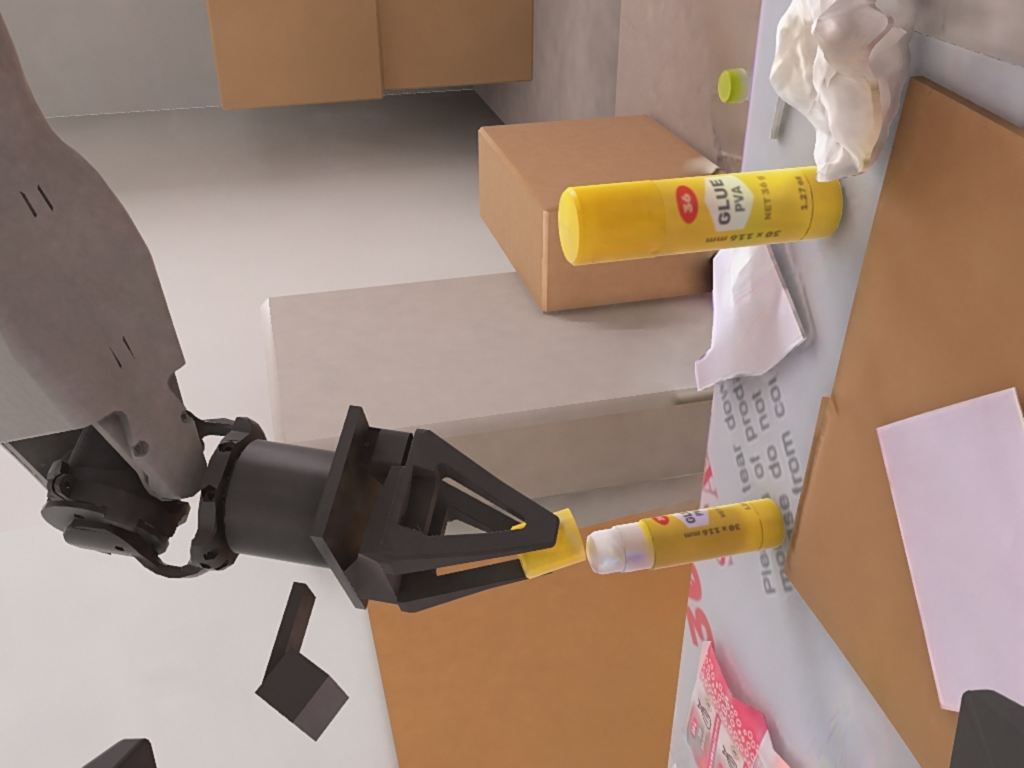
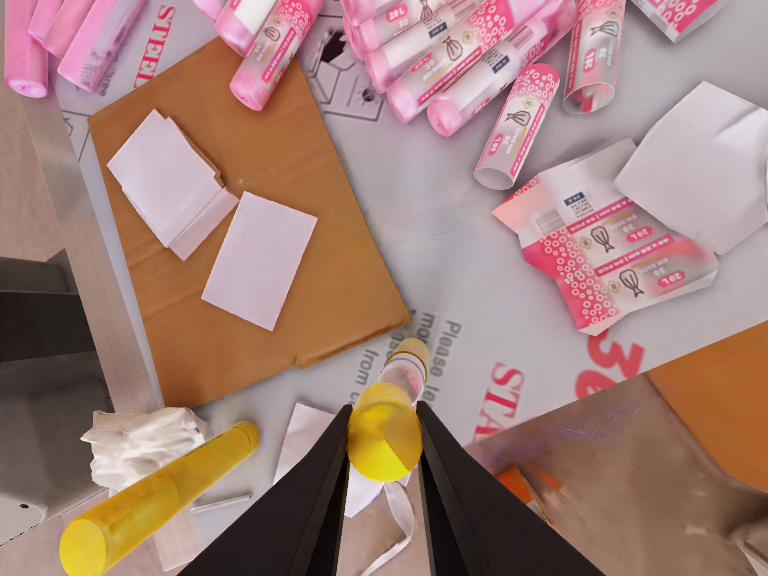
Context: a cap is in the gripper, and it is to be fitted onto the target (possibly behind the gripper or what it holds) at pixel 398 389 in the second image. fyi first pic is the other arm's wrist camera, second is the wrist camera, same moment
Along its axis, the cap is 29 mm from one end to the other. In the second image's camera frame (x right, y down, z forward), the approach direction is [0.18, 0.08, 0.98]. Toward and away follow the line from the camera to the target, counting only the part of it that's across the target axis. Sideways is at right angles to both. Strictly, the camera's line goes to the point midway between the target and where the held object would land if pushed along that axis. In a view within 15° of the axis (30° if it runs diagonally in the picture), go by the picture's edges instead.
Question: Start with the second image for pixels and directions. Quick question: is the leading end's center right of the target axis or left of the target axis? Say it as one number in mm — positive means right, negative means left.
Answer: -1.4

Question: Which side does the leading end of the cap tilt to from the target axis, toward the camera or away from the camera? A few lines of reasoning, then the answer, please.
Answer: Leading end at (383, 413)
20 mm back along its center line: (384, 430)
If it were straight, that would be at (373, 434)
The difference has a component of 8.8 px toward the camera
At about 2.79 px/mm, that's 8.8 / 2.79 = 3.2 mm
Its tail end leans asin(3.2 / 20) = 9° that way, so its leading end points away from the camera
Answer: away

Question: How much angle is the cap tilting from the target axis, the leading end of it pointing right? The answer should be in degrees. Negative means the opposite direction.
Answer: -8

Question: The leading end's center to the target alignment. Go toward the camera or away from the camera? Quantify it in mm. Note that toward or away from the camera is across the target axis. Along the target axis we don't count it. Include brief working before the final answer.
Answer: The second image: leading end at (383, 413), target at (398, 389)
The first image: leading end at (576, 533), target at (589, 554)
Let g be the gap along the axis, d the offset away from the second image's camera, and s the offset to the right in the second image
s ≈ -1.4 mm
In the second image it looks 11.7 mm out along the axis: 0.31 g + 0.95 d + 0.02 s = 11.7
In the first image it looks 4.4 mm out along the axis: 0.96 g - 0.02 d + 0.27 s = 4.4
Solving: g = 5.2 mm, d = 10.6 mm
Answer: toward, 10.6 mm
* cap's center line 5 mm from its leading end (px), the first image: (566, 537)
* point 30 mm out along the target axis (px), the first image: (529, 565)
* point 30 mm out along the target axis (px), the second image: (386, 415)
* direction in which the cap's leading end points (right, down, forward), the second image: [-0.01, 0.16, 0.99]
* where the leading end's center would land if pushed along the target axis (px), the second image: (385, 409)
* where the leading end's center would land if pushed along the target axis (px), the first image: (586, 532)

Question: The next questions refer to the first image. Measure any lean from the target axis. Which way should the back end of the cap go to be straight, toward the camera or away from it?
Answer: Toward the camera, by 8°.
